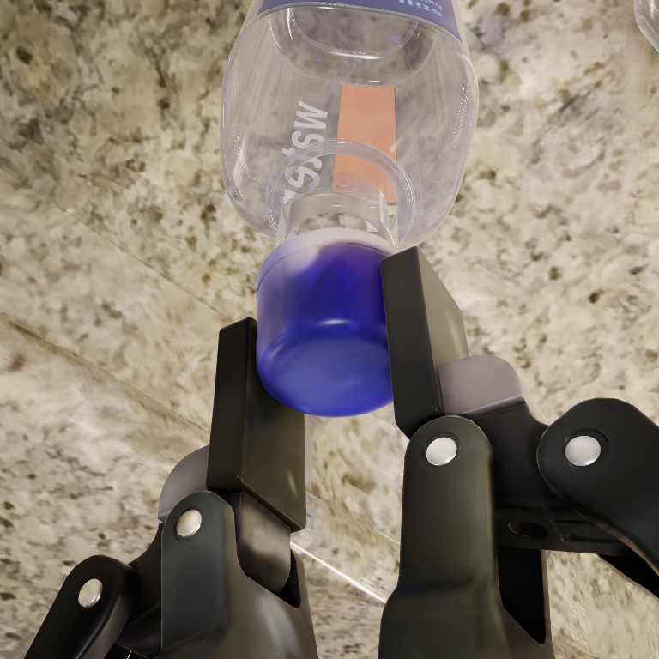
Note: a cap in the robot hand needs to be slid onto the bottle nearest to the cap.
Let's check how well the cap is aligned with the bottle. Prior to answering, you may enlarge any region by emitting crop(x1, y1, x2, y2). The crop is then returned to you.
crop(180, 130, 480, 430)
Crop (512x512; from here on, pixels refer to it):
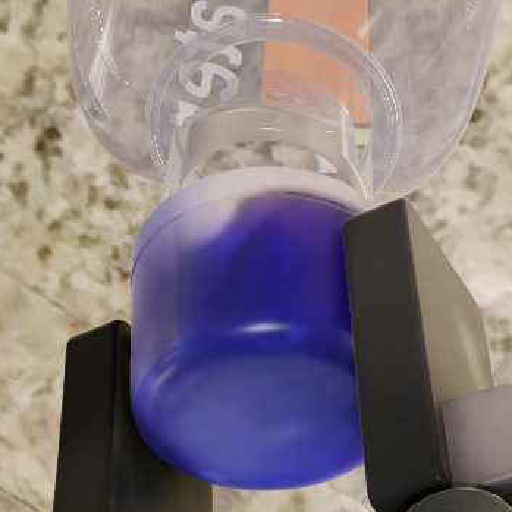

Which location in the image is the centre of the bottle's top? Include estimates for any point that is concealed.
(266, 218)

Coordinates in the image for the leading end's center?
(263, 263)

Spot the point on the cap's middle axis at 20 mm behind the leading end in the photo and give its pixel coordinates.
(271, 398)

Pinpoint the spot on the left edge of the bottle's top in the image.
(158, 210)

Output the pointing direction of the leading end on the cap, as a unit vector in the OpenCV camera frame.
[-0.04, -0.76, 0.65]

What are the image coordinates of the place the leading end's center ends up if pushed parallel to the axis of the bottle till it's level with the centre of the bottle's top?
(265, 239)

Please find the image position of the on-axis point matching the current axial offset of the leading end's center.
(264, 243)

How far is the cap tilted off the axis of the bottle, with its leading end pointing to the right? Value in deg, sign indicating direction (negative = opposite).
-5.6

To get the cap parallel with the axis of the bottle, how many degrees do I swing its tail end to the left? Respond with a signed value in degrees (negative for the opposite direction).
5.6

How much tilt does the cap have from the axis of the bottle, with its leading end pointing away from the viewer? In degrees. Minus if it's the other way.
-8.6

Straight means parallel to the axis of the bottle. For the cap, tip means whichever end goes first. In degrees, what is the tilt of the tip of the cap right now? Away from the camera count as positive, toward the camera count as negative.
-8.6°

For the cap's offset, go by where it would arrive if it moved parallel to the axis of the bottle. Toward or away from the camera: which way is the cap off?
Away from the camera

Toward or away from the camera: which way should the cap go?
Toward the camera

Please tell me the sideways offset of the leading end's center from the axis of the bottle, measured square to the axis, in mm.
2.9 mm
